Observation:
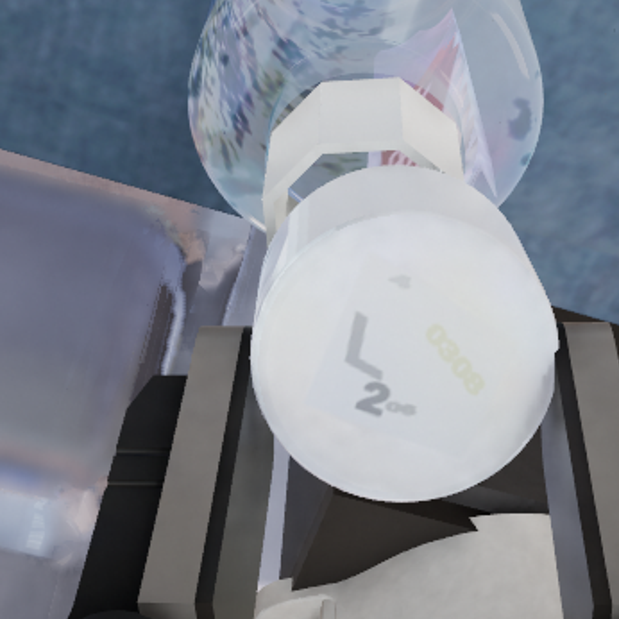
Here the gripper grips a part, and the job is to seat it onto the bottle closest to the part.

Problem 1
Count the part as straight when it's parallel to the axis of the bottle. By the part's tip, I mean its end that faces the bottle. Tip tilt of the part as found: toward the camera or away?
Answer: As found, the tip is tilted 15° away from the camera.
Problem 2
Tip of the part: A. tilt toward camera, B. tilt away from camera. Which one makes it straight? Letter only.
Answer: A
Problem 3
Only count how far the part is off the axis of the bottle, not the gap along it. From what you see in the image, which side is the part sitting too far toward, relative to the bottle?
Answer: The right
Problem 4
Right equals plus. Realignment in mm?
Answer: -3.2 mm
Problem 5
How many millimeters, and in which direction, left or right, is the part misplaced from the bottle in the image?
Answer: 3.2 mm, right
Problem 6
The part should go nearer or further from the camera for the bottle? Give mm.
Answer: Nearer, 3.6 mm.
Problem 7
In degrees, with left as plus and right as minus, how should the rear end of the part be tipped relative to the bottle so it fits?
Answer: +3°
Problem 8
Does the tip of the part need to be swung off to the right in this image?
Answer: Yes.
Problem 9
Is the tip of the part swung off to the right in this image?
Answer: No.
